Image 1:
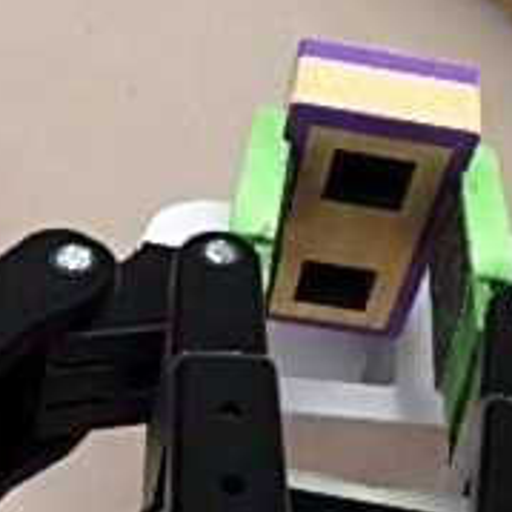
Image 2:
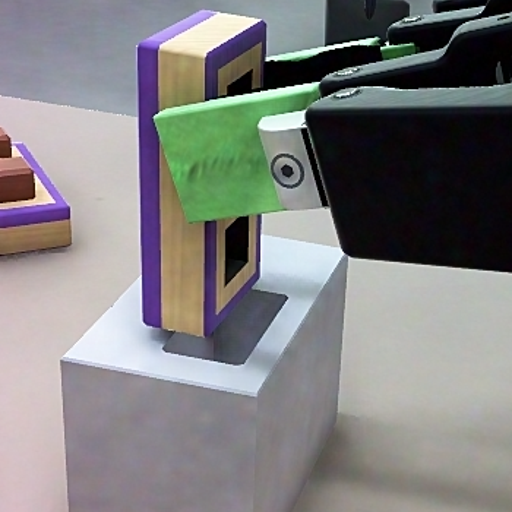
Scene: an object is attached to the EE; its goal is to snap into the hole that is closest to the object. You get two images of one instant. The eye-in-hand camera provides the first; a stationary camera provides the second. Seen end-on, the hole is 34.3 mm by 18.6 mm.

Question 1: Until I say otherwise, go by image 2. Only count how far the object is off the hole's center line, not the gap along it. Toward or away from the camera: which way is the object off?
Away from the camera

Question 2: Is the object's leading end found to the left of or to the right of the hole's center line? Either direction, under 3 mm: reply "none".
left

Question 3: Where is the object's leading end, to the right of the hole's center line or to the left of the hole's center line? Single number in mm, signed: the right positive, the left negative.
-5.6

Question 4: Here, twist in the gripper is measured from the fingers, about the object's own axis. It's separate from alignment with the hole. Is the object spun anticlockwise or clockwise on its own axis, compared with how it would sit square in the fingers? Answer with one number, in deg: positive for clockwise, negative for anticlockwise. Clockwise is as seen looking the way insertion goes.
-1

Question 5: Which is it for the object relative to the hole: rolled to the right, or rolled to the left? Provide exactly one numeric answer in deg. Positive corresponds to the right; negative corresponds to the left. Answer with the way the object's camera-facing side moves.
-3

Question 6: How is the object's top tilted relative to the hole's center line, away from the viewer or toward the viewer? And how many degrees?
1° away

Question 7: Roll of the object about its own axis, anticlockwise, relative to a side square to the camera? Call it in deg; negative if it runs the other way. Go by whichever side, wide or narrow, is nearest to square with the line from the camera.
-23
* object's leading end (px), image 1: (324, 294)
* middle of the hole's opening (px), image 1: (310, 332)
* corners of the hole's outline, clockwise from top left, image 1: (228, 279), (395, 297), (396, 387), (217, 370)
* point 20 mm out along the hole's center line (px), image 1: (326, 275)
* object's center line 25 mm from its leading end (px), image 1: (347, 220)
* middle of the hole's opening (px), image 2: (228, 321)
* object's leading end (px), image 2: (203, 302)
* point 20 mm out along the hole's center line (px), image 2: (229, 243)
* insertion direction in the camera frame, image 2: [-0.11, 0.89, 0.45]
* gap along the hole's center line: 2.7 mm
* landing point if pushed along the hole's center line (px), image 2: (203, 312)
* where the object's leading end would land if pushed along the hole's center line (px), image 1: (322, 301)
